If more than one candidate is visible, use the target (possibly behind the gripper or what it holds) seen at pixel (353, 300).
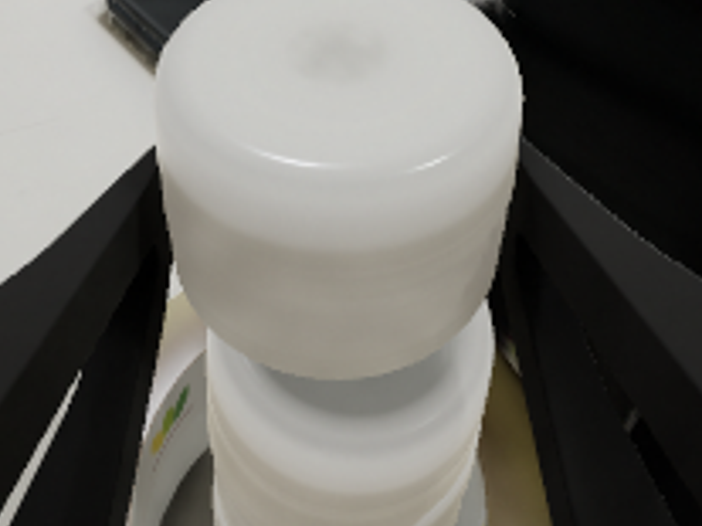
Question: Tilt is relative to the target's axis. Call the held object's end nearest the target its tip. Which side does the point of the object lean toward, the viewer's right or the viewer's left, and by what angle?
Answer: The viewer's right, 3.2°
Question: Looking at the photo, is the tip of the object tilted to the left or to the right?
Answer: To the right.
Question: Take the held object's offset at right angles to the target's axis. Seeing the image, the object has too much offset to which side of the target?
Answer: The left
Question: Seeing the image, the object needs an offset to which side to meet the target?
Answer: The right
